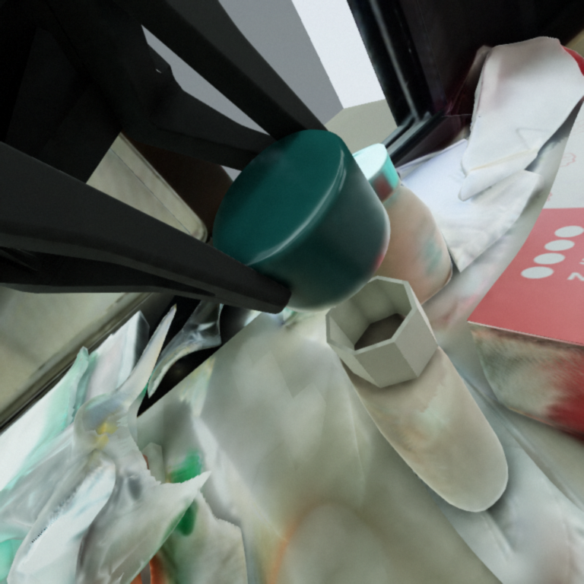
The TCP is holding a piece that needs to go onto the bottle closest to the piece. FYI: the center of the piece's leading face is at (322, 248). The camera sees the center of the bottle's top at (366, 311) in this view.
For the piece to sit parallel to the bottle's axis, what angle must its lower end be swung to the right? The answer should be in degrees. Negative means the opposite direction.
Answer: -7

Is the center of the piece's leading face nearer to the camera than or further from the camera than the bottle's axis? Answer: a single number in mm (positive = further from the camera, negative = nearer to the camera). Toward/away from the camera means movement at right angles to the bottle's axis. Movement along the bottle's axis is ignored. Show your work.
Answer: Lower end at (322, 248), bottle at (366, 311)
Gap along the axis ≈ 26.3 mm
Pushed straight on, it lands at (365, 311)
Its miss has a component of 0.5 px further from the camera
Scale that way ≈ 2.29 px/mm
Offset = 0.5 / 2.29 = 0.2 mm
=> 0.2

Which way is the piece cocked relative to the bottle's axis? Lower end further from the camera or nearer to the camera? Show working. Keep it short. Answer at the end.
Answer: If it were straight, the piece would be seen about 61° from end-on
It's seen about 47° from end-on
Its upper end leans 61 - 47 = 14° nearer to the camera, so its lower end points further from the camera
=> further

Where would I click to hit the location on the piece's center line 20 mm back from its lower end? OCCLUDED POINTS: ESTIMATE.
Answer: (273, 199)

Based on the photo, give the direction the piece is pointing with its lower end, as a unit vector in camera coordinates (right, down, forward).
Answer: [0.58, 0.42, 0.70]

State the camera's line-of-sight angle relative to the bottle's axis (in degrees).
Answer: 47 deg
